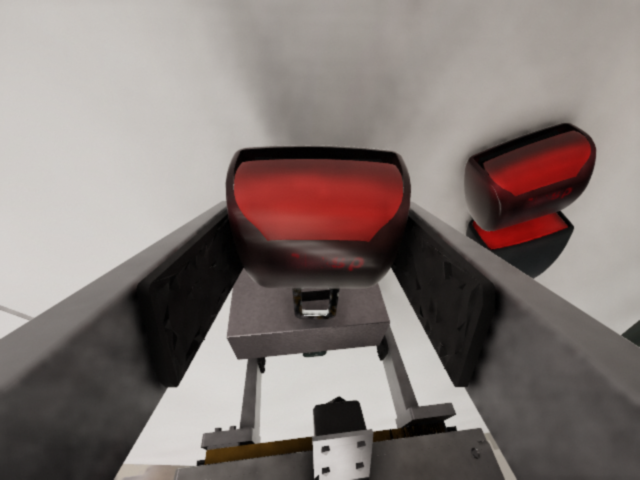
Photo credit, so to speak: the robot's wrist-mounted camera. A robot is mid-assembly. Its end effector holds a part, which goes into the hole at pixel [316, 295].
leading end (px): [315, 317]
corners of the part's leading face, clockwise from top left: [297, 314], [333, 314], [333, 319], [297, 319]
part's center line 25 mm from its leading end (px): [315, 290]
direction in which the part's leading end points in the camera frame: [-0.03, 0.68, 0.73]
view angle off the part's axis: 27°
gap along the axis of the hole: 3.2 mm
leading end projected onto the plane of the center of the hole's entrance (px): [315, 320]

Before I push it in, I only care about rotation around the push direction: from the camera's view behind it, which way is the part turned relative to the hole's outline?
Clockwise

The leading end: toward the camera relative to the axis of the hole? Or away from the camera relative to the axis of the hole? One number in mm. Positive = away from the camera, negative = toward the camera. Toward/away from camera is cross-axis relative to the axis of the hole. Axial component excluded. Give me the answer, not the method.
-14.5

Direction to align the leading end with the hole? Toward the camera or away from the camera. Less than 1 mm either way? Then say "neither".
away
